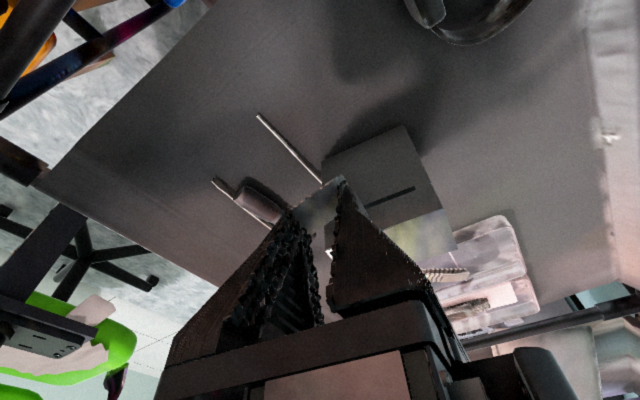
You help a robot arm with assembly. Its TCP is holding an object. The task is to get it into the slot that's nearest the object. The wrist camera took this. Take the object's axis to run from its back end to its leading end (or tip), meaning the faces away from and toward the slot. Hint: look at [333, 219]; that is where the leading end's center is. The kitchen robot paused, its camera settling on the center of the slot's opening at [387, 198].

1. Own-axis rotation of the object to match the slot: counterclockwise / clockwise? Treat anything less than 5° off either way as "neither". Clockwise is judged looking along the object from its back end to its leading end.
Clockwise
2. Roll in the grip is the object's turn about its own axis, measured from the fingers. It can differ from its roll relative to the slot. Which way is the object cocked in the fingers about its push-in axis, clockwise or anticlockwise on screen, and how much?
anticlockwise, 21°
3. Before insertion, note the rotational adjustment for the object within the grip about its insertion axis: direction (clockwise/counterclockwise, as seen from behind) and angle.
Clockwise, 21°
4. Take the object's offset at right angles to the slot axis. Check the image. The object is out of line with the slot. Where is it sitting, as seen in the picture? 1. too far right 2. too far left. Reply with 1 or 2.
2
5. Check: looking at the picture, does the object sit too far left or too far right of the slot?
Too far left
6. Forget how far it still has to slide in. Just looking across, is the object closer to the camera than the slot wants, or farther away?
closer
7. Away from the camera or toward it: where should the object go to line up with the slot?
Away from it
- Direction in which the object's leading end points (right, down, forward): [0.47, 0.64, 0.61]
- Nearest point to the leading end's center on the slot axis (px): [375, 174]
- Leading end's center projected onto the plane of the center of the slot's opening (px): [348, 240]
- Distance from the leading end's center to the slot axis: 32 mm
